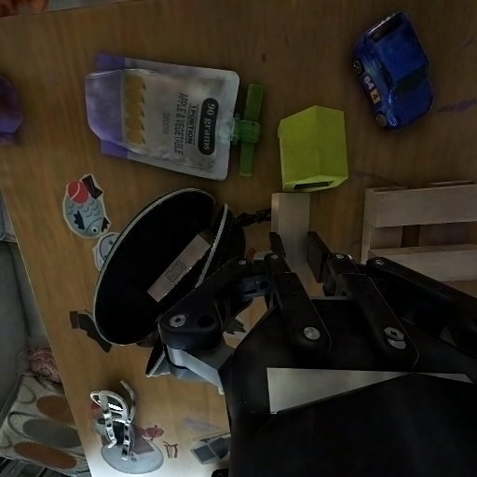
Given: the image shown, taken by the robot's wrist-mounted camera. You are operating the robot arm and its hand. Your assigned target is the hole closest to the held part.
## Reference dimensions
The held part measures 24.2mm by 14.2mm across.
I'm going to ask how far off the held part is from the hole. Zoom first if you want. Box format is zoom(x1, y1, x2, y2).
zoom(230, 150, 380, 300)
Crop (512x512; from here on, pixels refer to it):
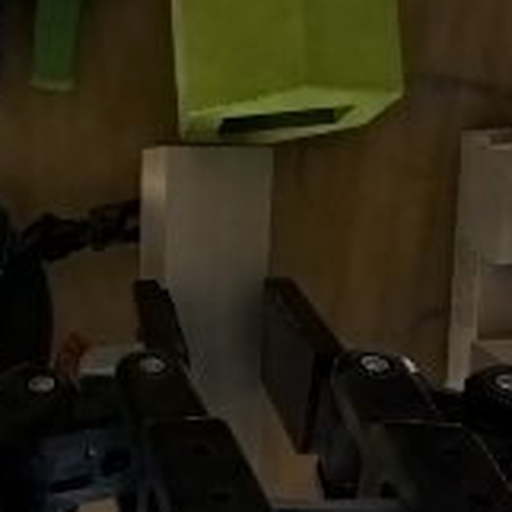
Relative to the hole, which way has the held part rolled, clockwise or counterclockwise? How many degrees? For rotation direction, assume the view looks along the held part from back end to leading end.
20 degrees clockwise
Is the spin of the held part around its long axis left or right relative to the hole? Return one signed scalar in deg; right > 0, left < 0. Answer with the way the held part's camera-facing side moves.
20
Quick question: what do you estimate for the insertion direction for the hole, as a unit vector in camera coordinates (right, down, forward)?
[-0.07, -1.00, 0.02]
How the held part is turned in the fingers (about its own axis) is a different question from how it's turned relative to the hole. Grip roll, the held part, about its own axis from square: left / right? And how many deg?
15 degrees right
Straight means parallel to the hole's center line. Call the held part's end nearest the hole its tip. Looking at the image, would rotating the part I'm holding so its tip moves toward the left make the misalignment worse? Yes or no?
No
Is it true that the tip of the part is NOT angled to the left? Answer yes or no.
yes
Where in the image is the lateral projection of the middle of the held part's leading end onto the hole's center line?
[282, 133]
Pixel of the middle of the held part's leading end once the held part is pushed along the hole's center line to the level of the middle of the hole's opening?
[205, 135]
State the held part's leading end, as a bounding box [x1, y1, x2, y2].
[141, 145, 274, 149]
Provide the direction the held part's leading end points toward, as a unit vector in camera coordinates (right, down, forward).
[0.00, -0.99, -0.16]
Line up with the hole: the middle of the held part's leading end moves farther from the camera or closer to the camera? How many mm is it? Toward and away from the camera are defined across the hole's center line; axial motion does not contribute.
Hard to tell from this view: somewhere between 12.0 mm closer and 0.0 mm. A closer look or another angle would help.
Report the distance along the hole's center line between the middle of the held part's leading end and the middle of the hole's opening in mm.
2.7 mm
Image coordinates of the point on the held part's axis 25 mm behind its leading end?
[202, 262]
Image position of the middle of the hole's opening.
[282, 120]
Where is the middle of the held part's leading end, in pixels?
[206, 147]
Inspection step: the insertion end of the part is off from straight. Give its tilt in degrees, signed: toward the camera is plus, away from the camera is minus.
9°
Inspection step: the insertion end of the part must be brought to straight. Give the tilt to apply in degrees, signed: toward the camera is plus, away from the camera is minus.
-9°
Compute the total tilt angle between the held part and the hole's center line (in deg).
11
